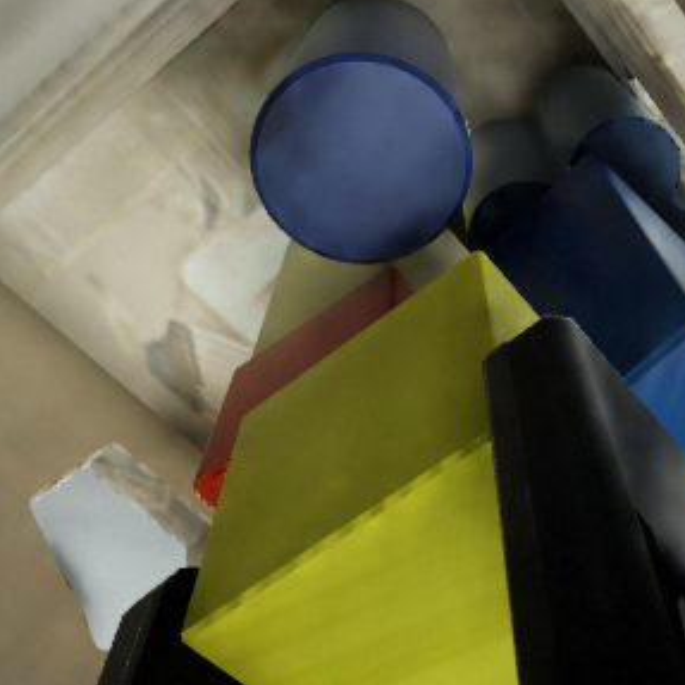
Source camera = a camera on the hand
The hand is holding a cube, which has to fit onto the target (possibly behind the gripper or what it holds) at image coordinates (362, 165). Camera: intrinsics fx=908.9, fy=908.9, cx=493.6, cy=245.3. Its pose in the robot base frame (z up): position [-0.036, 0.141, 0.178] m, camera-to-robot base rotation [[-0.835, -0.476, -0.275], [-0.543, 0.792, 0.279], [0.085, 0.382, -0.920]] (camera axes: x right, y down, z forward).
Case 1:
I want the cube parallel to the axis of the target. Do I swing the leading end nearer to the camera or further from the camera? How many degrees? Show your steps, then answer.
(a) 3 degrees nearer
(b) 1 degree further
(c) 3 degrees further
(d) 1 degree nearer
Leading end at [450, 430]
20 mm back along its center line: [458, 580]
If it were straight, that would be at [461, 572]
The difference has a component of 8.6 px further from the camera
At about 9.79 px/mm, that's 8.6 / 9.79 = 0.9 mm
Its back end leans asin(0.9 / 20) = 3° that way, so its leading end points nearer to the camera
Answer: c

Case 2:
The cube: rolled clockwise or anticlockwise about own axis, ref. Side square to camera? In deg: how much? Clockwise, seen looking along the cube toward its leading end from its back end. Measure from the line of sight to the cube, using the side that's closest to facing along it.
36 degrees anticlockwise

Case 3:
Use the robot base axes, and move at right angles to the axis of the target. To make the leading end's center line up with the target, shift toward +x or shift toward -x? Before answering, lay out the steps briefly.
Move to the right ≈ -10.6 mm, along [-0.87, -0.50, 0.00]
Move further from the camera ≈ -15.9 mm, along [-0.50, 0.87, 0.00]
x: -10.6 × -0.87 + -15.9 × -0.5 = 17.2 mm
Answer: +x

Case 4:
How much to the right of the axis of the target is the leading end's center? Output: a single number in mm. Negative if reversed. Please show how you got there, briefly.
Leading end at [450, 430], target at [362, 165]
Gap along the axis ≈ 36.9 mm
Pushed straight on, it lands at [439, 278]
Its miss has a component of 79.9 px to the right
Scale that way ≈ 7.51 px/mm
Offset = 79.9 / 7.51 = 10.6 mm
Answer: 10.6

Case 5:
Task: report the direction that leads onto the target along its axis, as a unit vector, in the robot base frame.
[0.00, 0.00, -1.00]

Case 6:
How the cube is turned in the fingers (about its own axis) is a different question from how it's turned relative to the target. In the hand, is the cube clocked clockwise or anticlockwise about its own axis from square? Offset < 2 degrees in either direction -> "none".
none

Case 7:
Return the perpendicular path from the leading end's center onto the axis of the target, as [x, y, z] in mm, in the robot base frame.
[17.1, -8.5, 0.0]

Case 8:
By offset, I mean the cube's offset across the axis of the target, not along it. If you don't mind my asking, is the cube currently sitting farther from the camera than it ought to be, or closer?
farther

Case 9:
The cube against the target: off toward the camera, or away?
away

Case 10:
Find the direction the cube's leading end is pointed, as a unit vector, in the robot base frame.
[0.01, -0.04, -1.00]
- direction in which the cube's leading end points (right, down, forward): [-0.07, -0.42, 0.90]
